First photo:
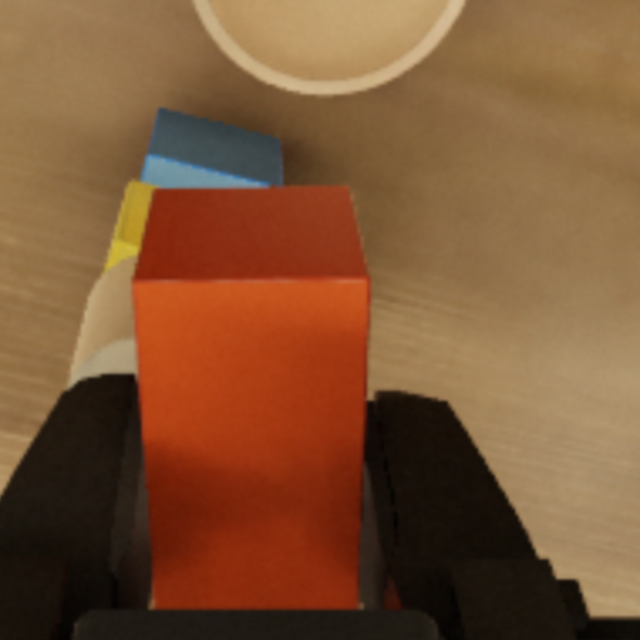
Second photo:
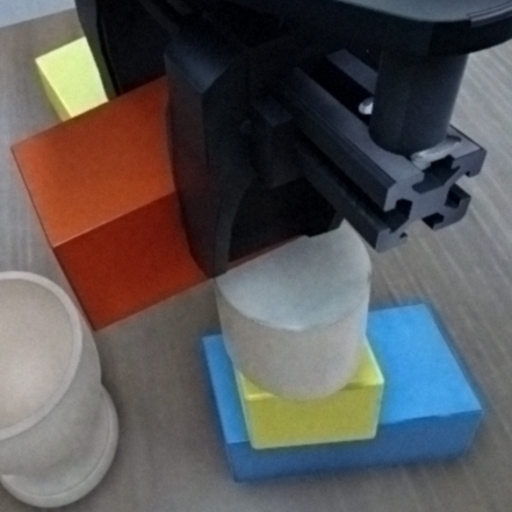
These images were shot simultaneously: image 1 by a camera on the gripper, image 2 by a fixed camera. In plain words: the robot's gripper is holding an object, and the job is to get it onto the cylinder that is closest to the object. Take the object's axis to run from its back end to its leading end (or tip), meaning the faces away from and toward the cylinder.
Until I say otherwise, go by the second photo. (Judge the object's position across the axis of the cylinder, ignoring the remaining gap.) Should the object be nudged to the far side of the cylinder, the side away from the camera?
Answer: No

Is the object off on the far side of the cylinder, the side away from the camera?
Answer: Yes

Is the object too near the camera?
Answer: No

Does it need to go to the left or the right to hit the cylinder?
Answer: right
